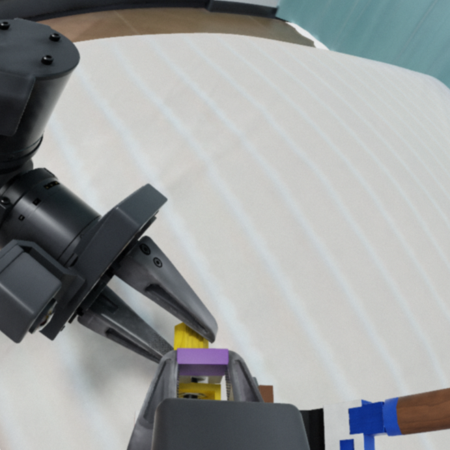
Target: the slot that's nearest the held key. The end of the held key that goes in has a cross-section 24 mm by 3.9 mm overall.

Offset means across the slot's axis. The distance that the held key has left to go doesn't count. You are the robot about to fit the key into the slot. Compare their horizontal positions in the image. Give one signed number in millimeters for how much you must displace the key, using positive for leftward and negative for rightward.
+1.0 mm

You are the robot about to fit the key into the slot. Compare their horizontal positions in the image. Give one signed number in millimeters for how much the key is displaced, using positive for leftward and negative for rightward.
-1.0 mm

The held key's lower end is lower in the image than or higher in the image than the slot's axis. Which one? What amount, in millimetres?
higher, 6.6 mm

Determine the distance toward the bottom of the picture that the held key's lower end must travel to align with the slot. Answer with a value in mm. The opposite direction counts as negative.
6.6

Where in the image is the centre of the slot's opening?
[194, 395]

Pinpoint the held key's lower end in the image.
[199, 381]

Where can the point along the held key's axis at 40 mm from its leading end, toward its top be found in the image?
[202, 357]

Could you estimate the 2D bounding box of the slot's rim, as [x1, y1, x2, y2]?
[173, 388, 215, 401]

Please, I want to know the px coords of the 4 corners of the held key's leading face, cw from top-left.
[179, 379], [218, 379], [218, 384], [179, 383]

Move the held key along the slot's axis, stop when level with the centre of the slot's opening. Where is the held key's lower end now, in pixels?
[196, 384]
